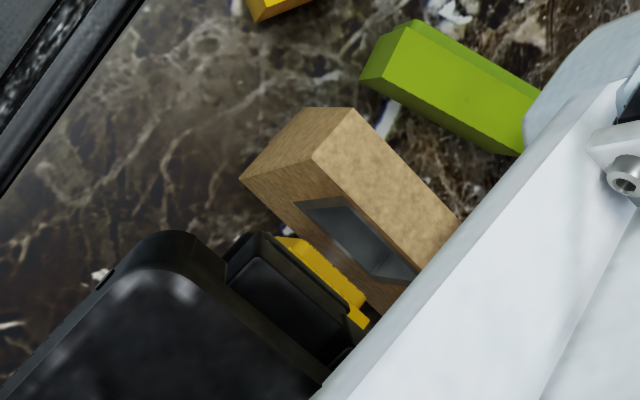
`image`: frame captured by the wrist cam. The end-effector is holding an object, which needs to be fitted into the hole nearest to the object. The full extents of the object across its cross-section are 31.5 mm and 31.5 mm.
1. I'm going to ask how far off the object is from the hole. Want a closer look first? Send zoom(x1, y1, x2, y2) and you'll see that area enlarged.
zoom(250, 160, 470, 380)
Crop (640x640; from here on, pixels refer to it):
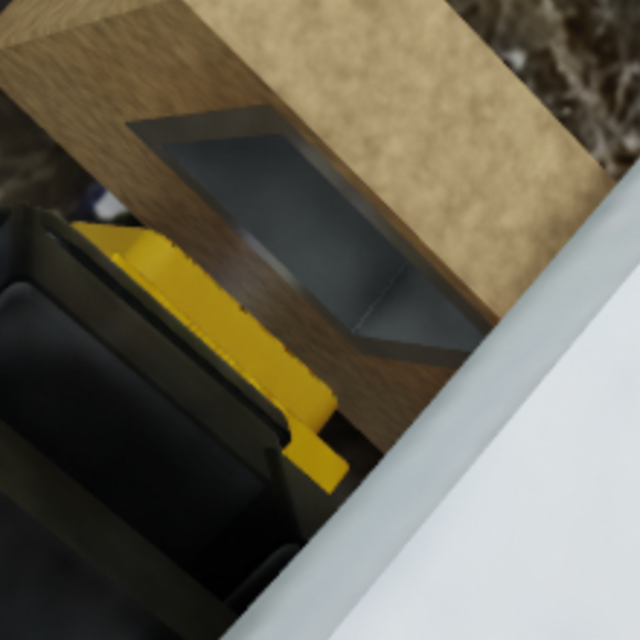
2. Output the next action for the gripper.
Shift the object 5 mm right and 4 mm away from the camera. Then push it straight in.
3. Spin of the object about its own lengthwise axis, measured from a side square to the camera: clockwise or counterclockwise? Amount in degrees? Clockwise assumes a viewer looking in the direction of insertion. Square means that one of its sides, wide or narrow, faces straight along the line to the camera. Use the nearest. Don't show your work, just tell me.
21° clockwise
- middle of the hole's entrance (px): (321, 244)
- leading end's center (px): (202, 308)
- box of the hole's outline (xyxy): [158, 133, 505, 356]
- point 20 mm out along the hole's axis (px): (203, 392)
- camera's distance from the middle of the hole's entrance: 18.9 cm
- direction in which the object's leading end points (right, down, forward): [0.61, -0.74, 0.28]
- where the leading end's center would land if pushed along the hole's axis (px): (288, 202)
